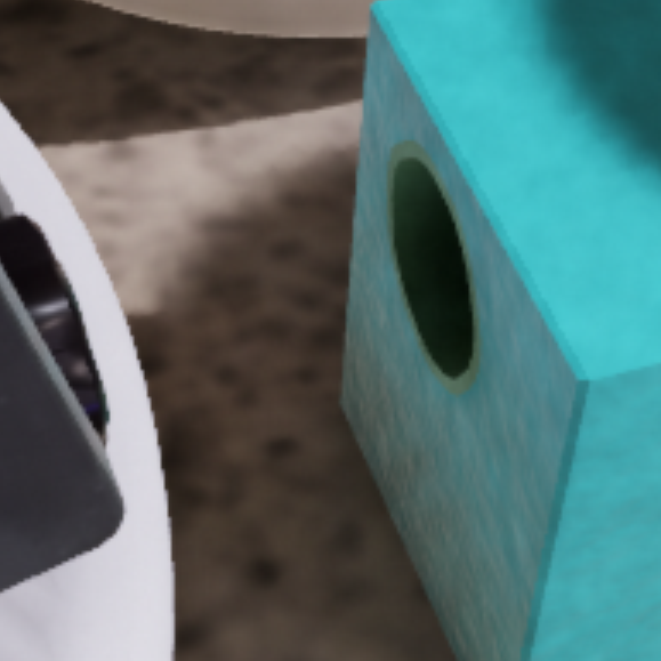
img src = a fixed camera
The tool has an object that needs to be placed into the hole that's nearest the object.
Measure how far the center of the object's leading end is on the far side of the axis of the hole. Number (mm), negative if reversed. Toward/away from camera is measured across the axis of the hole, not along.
-13.6
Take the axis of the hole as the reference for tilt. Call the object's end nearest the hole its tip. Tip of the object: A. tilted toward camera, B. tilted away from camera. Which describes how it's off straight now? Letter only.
A
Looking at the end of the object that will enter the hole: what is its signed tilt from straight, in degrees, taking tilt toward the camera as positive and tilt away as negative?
4°
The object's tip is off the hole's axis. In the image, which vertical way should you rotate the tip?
Down
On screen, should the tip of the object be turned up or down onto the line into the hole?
down
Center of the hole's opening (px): (430, 267)
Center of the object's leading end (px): (81, 332)
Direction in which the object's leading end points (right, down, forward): [0.90, -0.26, 0.35]
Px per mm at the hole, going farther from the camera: 4.0
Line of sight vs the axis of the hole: 72 deg
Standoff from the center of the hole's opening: 27.9 mm
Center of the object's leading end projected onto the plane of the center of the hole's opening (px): (485, 244)
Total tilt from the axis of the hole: 5 deg
